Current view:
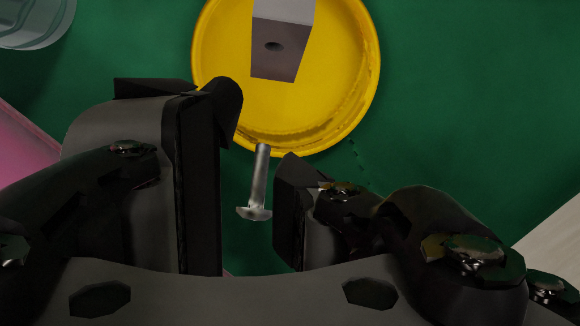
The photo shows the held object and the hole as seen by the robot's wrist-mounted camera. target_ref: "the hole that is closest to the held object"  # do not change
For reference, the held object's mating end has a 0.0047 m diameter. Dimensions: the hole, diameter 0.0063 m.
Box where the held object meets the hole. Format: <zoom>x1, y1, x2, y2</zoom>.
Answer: <zoom>120, 10, 420, 310</zoom>
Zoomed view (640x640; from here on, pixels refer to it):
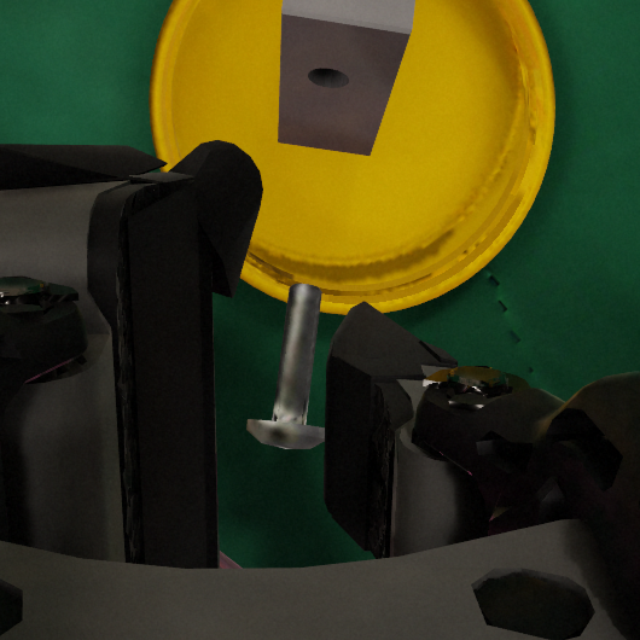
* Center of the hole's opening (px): (328, 78)
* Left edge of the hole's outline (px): (307, 75)
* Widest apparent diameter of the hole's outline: 42 px
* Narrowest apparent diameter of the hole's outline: 19 px
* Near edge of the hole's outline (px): (329, 68)
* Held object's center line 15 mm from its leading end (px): (292, 390)
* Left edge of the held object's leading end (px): (289, 284)
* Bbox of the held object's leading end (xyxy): [289, 282, 322, 290]
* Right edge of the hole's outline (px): (349, 81)
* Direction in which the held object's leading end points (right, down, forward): [0.11, -0.98, 0.16]
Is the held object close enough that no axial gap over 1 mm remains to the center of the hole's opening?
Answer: No
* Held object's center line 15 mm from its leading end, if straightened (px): (293, 390)
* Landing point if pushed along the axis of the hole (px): (332, 74)
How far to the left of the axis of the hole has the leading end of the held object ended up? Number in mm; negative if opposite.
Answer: -1
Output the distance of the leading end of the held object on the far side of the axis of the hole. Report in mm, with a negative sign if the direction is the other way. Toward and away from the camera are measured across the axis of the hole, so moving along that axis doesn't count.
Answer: -2
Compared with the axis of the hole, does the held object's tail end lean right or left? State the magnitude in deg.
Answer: 0°
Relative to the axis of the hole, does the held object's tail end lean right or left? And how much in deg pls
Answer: 0°
